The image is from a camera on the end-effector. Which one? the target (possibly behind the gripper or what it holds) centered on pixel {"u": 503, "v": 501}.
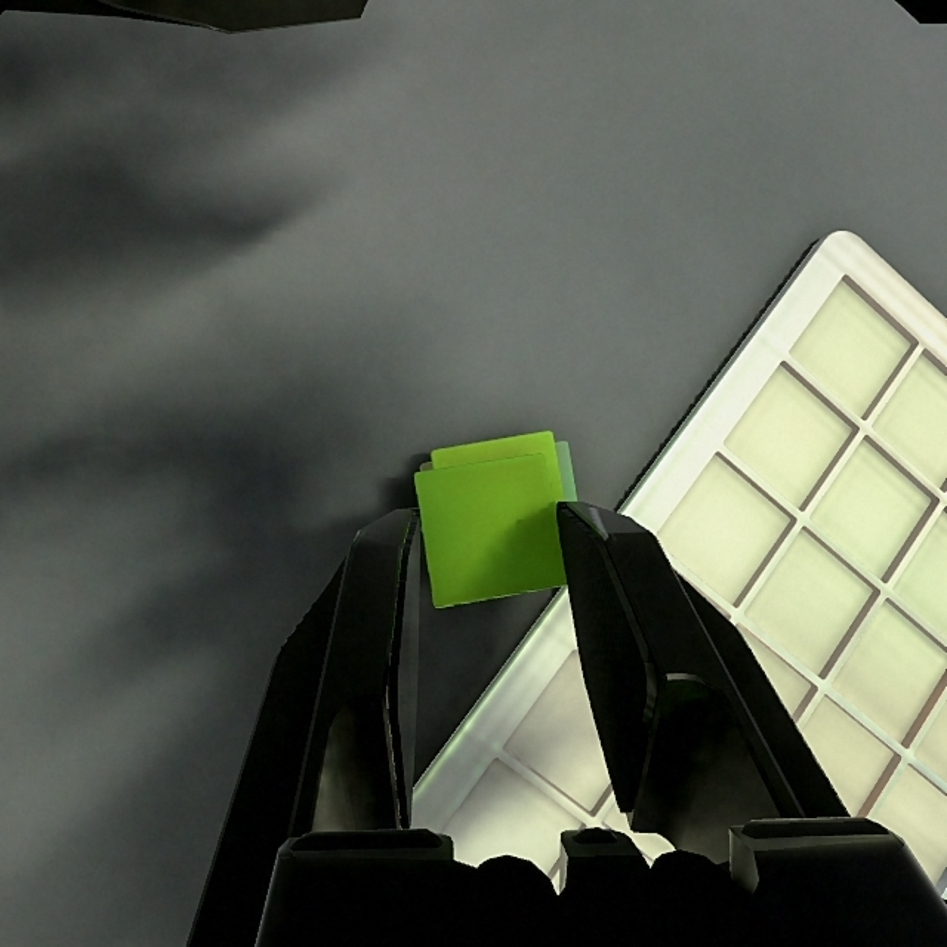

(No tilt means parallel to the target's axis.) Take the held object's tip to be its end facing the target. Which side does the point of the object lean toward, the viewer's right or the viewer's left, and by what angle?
The viewer's right, 6.2°
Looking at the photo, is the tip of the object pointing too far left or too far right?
It's pointing too far right.
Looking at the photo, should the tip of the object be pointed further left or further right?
It should be pointed further left.
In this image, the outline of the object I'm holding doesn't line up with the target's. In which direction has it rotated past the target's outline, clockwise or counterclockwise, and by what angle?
Clockwise, 2.0°.
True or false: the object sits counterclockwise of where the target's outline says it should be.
False.
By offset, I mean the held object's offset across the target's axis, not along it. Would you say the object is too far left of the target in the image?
Yes
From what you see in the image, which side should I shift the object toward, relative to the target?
The right
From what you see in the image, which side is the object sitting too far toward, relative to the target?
The left
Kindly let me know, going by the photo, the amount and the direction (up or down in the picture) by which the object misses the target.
Down, 5 mm
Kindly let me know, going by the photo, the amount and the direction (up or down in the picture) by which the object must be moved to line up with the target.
Up, 5 mm
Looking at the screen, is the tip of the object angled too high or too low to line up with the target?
Too low
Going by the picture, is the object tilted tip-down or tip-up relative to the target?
tip-down
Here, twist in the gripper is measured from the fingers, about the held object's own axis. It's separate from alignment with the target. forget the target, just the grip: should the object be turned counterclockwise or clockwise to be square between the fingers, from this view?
clockwise
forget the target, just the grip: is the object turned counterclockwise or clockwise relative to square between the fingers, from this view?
counterclockwise
